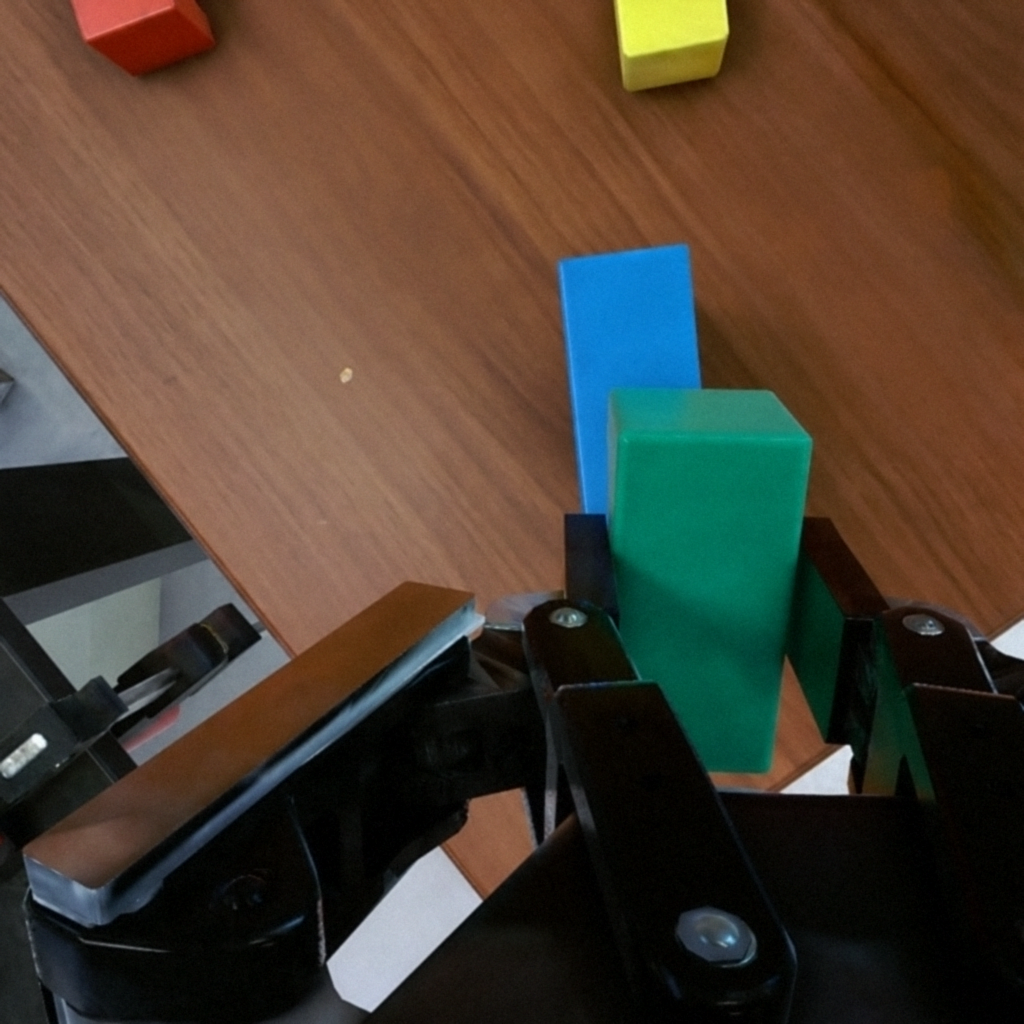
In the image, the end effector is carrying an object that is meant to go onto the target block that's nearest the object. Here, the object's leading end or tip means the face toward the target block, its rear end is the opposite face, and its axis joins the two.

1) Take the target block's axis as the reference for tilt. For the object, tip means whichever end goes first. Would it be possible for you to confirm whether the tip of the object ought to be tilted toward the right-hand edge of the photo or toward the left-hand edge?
It ought to be tilted toward the right-hand edge.

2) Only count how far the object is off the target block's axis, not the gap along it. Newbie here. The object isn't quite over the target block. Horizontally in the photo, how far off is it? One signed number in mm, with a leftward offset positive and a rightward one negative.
-7.8 mm

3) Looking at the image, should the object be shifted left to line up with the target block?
Yes

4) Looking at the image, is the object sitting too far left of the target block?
No

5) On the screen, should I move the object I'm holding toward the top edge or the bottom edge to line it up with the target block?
top

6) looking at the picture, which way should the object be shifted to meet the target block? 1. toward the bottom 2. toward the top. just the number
2

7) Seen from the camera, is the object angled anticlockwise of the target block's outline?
No

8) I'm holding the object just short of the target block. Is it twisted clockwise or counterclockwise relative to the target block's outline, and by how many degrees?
Clockwise, 8 degrees.

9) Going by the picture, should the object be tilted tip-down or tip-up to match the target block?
tip-down

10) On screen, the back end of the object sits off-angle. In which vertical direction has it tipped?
Down
